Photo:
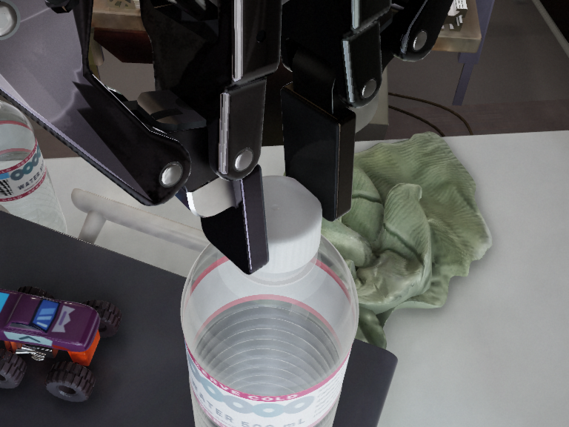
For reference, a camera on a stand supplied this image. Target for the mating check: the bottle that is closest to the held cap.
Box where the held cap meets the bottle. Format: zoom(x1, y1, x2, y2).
zoom(180, 150, 370, 340)
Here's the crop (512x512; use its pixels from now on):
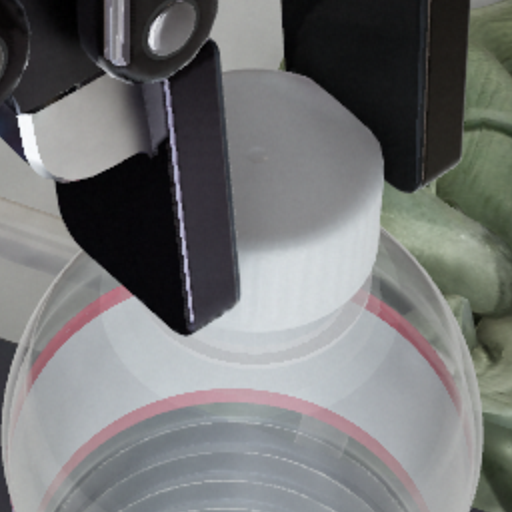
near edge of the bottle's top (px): (247, 362)
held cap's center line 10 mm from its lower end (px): (256, 171)
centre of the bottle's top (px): (252, 262)
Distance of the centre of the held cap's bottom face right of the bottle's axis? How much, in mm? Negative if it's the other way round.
0.0
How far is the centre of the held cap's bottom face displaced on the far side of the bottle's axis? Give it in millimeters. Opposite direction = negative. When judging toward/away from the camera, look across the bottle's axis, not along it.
-7.1
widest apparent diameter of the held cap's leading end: 249 px
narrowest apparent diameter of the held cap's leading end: 192 px
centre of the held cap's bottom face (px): (254, 231)
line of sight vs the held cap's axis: 39°
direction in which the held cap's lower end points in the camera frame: [-0.04, 0.66, 0.75]
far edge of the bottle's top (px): (257, 170)
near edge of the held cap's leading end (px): (249, 331)
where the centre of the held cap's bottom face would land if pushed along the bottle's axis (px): (250, 310)
